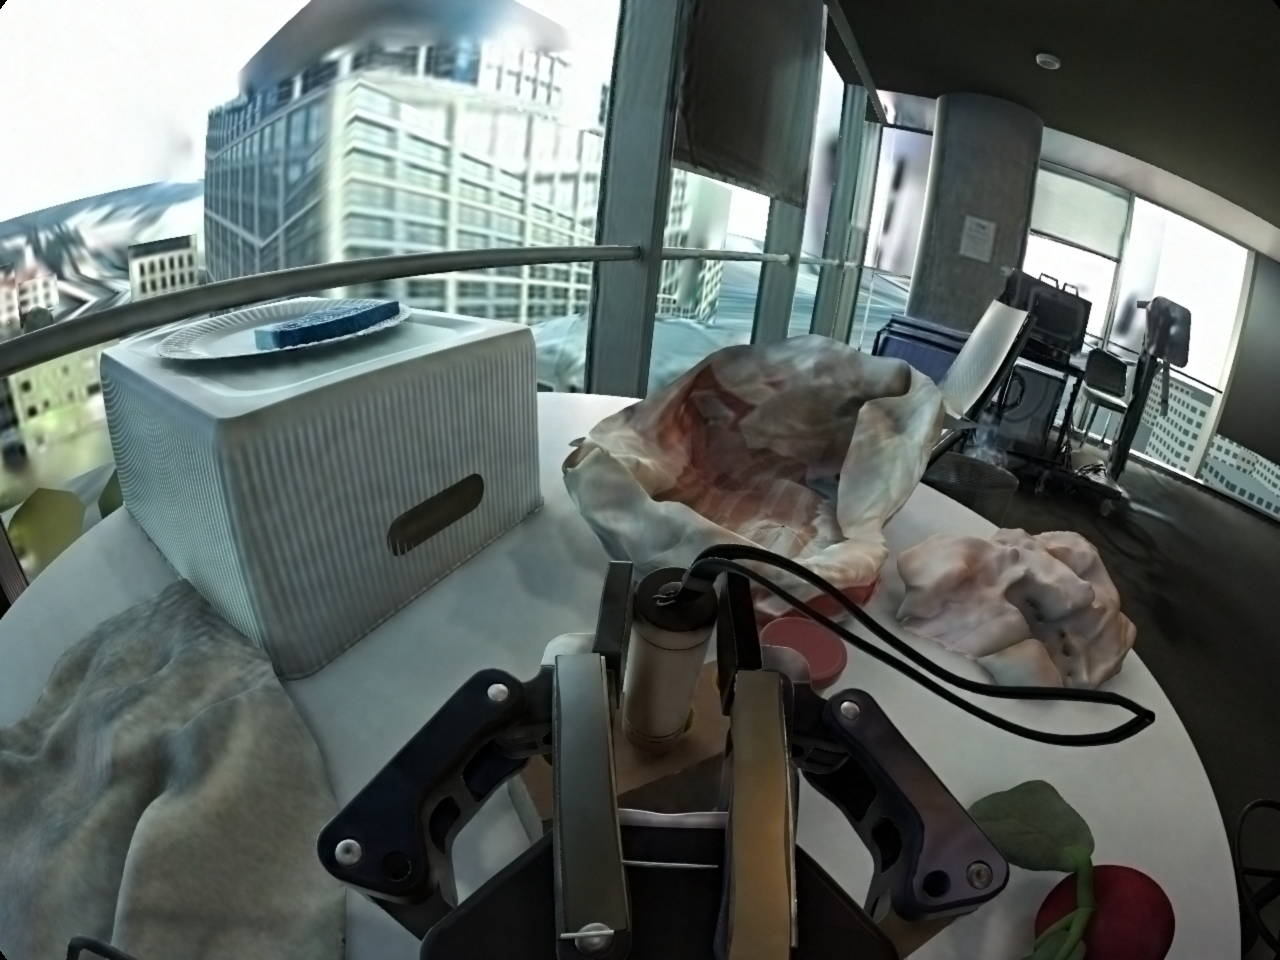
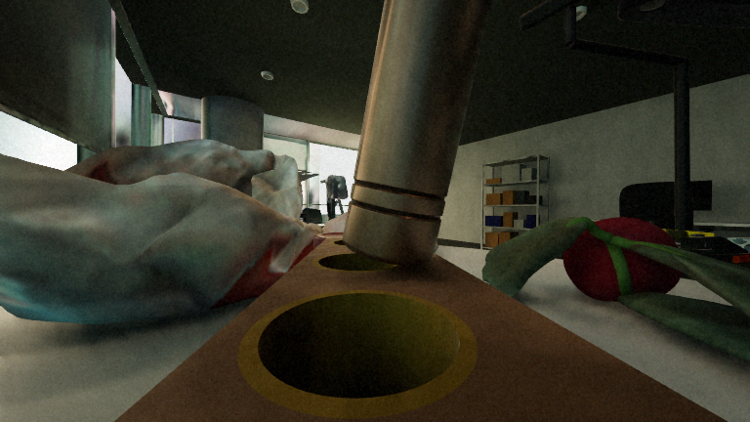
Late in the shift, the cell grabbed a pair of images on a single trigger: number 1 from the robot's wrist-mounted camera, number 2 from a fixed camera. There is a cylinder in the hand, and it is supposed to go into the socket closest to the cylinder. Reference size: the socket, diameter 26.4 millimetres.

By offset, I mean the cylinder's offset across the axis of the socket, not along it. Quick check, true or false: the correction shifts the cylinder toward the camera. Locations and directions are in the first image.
False
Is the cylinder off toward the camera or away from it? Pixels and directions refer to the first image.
toward
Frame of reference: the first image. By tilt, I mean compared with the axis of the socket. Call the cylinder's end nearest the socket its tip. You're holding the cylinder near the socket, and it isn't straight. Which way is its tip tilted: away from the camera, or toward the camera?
away
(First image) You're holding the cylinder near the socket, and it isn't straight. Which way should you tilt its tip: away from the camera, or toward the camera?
toward
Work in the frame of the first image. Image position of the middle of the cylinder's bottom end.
(652, 726)
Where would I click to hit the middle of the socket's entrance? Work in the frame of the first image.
(664, 714)
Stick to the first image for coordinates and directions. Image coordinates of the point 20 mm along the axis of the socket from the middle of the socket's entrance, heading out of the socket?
(670, 684)
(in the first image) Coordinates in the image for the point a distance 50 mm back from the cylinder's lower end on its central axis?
(664, 665)
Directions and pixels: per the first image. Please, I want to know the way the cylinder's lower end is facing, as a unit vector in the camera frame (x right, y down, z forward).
[-0.06, 0.78, 0.63]
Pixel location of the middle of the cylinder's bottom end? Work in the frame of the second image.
(386, 249)
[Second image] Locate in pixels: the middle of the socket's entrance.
(360, 260)
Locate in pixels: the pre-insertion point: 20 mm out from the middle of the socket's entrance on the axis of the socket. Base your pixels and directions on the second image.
(360, 199)
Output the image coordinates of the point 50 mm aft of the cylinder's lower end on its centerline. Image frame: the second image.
(424, 63)
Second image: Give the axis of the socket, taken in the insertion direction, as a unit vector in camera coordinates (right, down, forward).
[-0.01, 1.00, 0.00]
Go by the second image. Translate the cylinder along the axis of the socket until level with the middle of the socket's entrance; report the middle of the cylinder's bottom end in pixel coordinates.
(386, 268)
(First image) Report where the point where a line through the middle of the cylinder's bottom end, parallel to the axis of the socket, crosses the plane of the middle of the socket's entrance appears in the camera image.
(651, 734)
